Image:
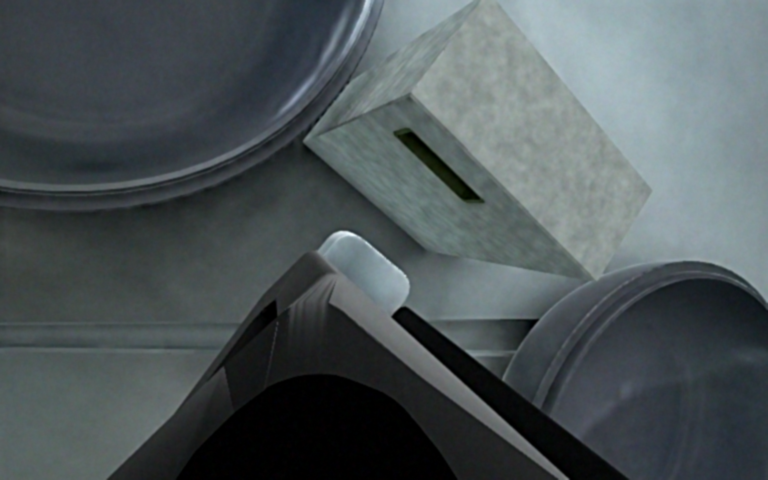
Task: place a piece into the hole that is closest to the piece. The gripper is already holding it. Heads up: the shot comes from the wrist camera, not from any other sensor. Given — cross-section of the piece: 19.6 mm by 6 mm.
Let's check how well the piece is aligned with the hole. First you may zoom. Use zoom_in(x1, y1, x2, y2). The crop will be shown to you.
zoom_in(290, 50, 570, 330)
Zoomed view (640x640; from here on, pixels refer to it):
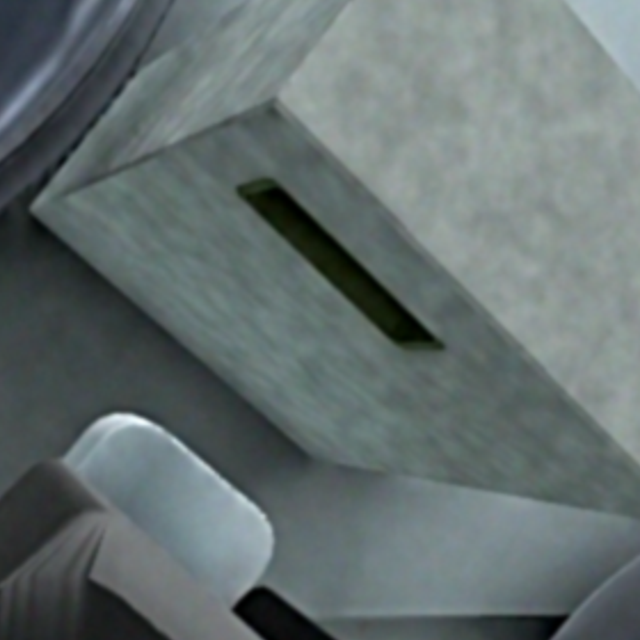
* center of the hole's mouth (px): [340, 269]
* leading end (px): [203, 466]
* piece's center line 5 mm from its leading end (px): [168, 511]
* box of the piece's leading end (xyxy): [119, 400, 286, 531]
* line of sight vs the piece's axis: 85°

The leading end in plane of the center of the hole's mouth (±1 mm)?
no
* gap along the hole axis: 22.3 mm
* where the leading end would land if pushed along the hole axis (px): [344, 270]

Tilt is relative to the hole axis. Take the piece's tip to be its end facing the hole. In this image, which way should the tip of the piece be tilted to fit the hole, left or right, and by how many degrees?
Left, 2 degrees

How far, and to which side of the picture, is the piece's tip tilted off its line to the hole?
2° to the right

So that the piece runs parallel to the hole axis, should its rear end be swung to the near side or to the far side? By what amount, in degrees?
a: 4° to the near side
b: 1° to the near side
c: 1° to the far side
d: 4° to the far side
a

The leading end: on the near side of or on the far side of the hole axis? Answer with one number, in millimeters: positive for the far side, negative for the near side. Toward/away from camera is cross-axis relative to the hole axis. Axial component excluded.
-0.4
